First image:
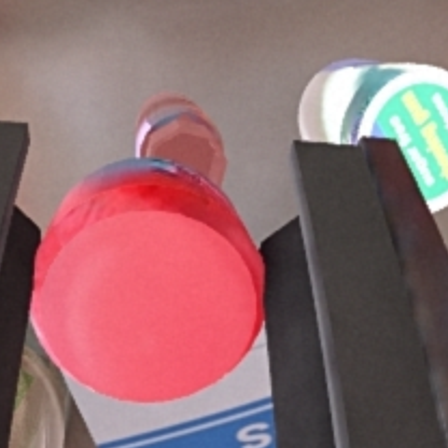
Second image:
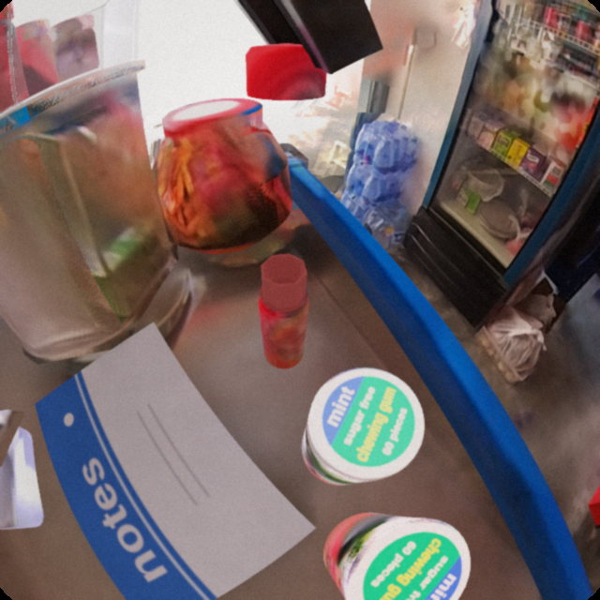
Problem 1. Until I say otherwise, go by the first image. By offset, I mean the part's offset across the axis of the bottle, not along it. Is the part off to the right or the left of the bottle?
It's off to the left.

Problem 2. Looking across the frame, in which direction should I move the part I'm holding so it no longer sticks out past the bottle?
To the right.

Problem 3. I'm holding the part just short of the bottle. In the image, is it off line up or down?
up

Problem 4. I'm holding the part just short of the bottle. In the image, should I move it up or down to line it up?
down

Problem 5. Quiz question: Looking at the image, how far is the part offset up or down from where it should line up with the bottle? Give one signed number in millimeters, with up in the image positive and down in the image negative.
+4.9 mm
